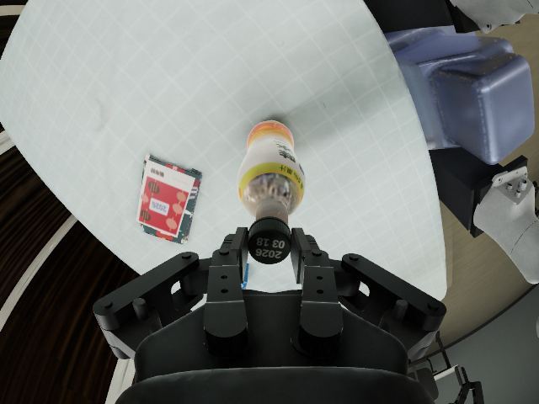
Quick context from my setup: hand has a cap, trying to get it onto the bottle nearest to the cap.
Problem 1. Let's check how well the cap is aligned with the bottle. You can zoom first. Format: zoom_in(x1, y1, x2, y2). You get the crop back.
zoom_in(220, 180, 320, 280)
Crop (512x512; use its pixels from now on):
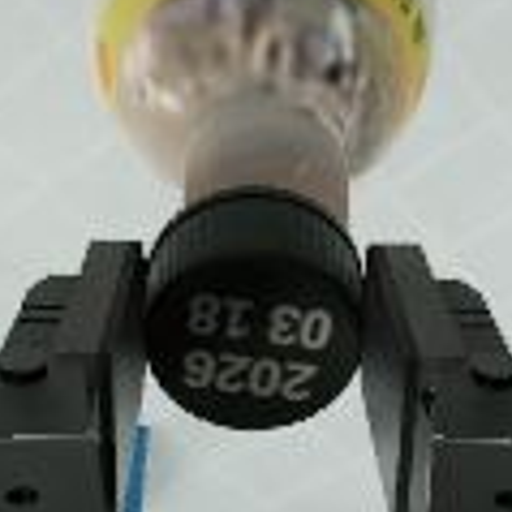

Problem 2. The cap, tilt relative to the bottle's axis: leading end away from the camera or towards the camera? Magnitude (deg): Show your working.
Leading end at x=254, y=280
10 mm back along its center line: x=254, y=320
If it were straight, that would be at x=254, y=330
The difference has a component of 8.8 px towards the camera
At about 5.43 px/mm, that's 8.8 / 5.43 = 1.6 mm
Its rear end leans asin(1.6 / 10) = 9° that way, so its leading end points away from the camera
=> away, 9 degrees

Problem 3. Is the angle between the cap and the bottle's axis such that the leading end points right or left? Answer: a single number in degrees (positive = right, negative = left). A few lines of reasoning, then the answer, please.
Leading end at x=254, y=280
10 mm back along its center line: x=254, y=320
If it were straight, that would be at x=254, y=330
The difference has a component of 0.3 px left
At about 7.53 px/mm, that's 0.3 / 7.53 = 0.0 mm
Its rear end leans asin(0.0 / 10) = 0° that way
=> 0

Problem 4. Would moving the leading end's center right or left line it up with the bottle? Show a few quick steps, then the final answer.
Leading end at x=254, y=280, bottle at x=266, y=228
Gap along the axis ≈ 11.7 mm
Pushed straight on, it lands at x=253, y=228
Its miss has a component of 13.3 px left
Scale that way ≈ 6.79 px/mm
Offset = 13.3 / 6.79 = 2.0 mm
=> right

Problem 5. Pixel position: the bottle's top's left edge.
x=181, y=230

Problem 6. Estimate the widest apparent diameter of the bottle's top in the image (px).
169 px

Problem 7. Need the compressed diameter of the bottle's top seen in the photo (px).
130 px

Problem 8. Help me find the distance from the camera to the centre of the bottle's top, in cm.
17.6 cm

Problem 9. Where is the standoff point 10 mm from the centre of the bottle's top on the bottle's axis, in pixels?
x=267, y=272

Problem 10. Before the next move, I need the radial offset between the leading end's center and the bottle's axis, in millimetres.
2.0 mm
